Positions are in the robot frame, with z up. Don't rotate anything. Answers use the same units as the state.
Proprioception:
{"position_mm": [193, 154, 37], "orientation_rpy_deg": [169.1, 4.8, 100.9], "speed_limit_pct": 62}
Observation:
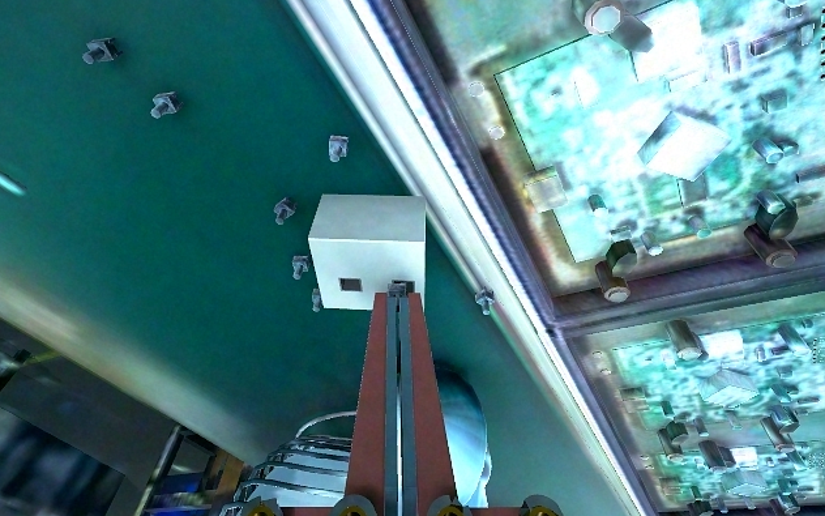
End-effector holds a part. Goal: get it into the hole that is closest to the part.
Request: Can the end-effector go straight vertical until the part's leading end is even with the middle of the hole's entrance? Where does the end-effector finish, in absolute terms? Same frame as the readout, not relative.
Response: [193, 154, 35]
